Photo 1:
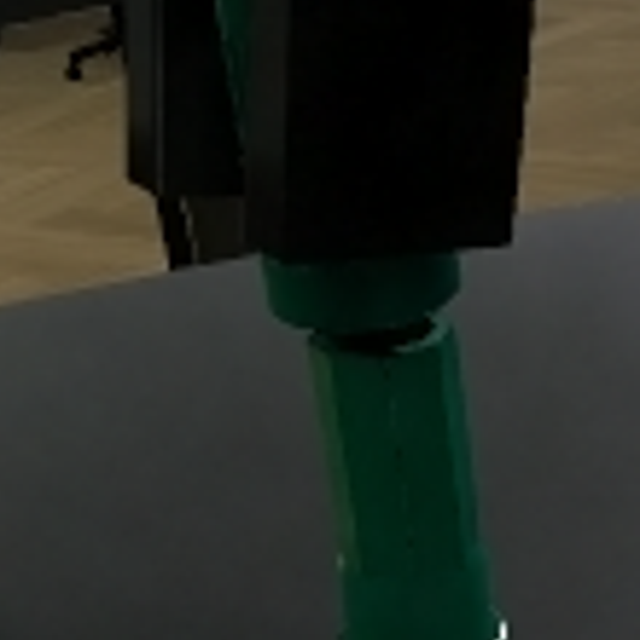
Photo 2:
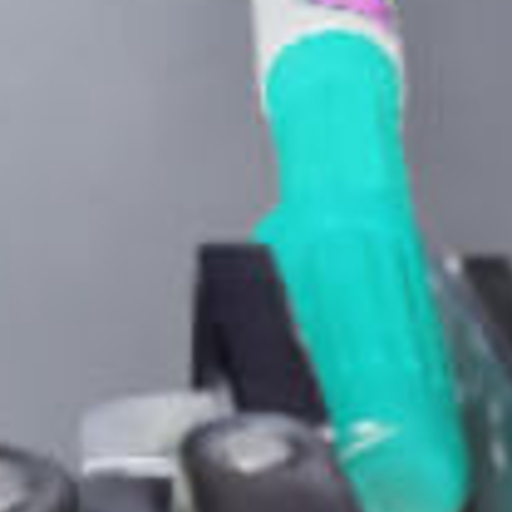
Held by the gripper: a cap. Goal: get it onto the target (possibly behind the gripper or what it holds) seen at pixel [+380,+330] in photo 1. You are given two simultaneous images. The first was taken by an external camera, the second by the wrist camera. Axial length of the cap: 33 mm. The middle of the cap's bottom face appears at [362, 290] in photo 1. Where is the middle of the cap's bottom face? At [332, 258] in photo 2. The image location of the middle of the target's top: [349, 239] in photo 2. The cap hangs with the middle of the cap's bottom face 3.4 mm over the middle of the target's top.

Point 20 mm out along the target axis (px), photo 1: [343, 109]
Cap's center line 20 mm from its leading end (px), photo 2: [361, 395]
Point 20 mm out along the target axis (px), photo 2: [362, 362]
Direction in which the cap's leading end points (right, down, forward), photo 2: [0.03, -0.49, 0.87]
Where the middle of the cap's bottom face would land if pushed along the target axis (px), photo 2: [330, 239]
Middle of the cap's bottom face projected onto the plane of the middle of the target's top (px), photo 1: [368, 326]
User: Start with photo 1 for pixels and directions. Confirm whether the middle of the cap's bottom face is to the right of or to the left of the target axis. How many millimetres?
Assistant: 1.0 mm left
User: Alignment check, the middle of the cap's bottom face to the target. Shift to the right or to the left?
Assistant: Right
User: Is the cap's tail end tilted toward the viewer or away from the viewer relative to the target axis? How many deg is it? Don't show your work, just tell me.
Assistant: 5 degrees toward
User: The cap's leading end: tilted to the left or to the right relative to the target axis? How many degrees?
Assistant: 0 degrees
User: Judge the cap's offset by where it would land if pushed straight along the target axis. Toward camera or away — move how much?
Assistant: 1.4 mm toward the camera.
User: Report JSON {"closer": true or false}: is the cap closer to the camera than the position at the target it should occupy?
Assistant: {"closer": false}
